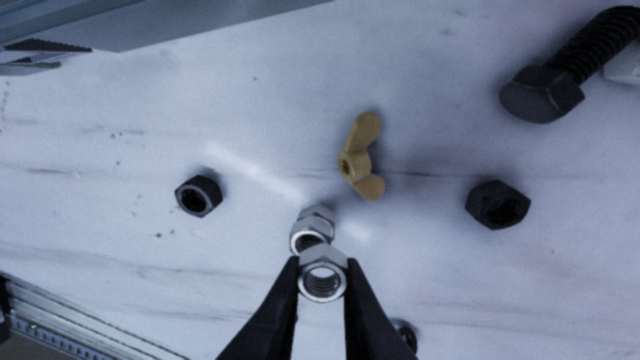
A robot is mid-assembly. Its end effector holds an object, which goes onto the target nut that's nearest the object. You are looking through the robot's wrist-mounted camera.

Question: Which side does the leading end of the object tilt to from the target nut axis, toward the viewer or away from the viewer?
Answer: away
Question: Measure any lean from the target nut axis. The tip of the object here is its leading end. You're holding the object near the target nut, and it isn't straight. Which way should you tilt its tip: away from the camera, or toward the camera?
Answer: toward
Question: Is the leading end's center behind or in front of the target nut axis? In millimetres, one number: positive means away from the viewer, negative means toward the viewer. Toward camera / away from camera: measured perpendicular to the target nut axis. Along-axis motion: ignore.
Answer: -1.6
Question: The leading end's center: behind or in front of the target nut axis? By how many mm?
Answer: in front, 1.6 mm
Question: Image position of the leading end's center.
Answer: (322, 264)
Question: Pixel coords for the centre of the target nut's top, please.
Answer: (309, 246)
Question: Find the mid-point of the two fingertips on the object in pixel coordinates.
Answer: (322, 268)
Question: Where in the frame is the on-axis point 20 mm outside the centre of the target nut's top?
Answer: (302, 275)
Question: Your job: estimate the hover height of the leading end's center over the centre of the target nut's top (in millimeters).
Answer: 12.3 mm
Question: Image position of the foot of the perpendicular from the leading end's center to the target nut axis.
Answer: (305, 263)
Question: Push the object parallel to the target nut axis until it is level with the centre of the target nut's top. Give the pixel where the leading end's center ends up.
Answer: (324, 247)
